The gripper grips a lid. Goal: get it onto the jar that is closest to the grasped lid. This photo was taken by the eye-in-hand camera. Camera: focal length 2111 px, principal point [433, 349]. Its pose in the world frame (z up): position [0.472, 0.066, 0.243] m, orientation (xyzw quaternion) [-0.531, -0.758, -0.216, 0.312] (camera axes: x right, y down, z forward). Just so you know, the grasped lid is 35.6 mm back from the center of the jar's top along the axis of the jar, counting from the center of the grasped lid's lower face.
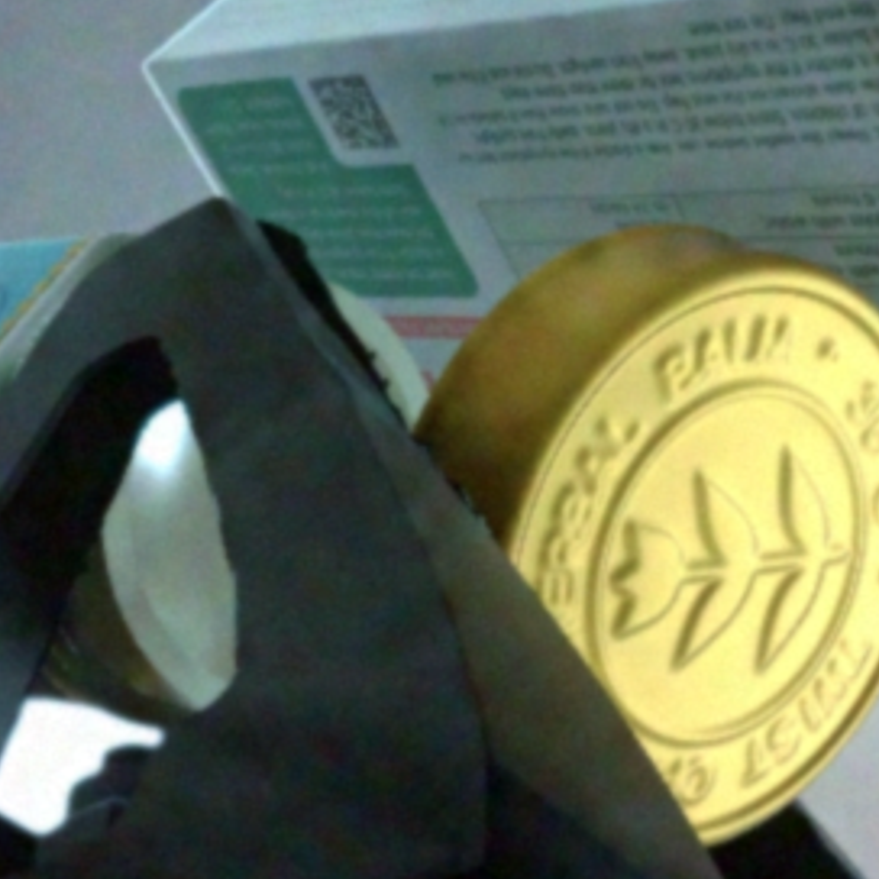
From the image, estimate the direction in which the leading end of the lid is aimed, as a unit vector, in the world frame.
[-0.24, 0.06, -0.97]
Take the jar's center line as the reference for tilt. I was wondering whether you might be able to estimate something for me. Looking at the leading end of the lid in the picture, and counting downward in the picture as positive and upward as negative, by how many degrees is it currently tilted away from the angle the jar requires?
-13°
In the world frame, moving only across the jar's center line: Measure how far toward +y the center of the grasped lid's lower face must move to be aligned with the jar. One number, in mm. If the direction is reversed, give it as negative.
0.7
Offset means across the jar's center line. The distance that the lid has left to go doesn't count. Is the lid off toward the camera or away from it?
toward
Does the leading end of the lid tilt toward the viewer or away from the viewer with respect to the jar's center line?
Away
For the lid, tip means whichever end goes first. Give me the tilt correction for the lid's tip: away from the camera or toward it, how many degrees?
Toward the camera, 7°
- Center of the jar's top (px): [285, 496]
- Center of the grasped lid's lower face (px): [626, 521]
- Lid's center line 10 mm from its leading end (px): [731, 564]
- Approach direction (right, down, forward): [-0.70, 0.00, 0.71]
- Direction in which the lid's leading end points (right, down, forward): [-0.58, -0.20, 0.79]
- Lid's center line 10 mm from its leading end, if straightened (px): [748, 530]
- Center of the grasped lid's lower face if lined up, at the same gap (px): [634, 520]
